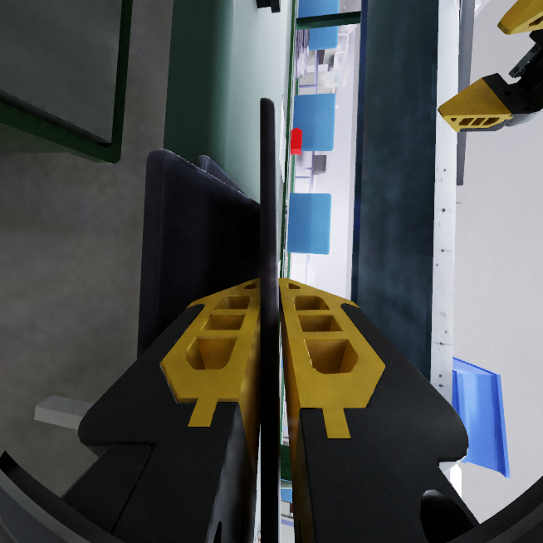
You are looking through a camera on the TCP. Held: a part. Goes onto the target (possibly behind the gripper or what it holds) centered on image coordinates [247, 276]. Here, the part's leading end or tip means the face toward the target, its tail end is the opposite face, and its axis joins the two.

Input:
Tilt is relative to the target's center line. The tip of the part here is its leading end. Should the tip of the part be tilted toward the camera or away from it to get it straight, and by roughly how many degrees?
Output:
Away from the camera, 7°

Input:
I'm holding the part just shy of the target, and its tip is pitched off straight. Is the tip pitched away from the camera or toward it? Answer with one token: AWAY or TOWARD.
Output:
TOWARD

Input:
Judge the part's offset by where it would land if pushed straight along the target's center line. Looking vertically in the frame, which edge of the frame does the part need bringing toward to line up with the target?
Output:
The bottom edge

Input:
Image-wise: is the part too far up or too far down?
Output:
Too far up

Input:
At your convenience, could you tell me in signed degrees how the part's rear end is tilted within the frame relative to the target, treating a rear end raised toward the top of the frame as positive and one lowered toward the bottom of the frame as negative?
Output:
+5°

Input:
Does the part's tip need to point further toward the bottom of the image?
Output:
No

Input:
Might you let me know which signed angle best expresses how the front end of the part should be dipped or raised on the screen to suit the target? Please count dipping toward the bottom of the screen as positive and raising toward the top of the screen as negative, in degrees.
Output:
-5°
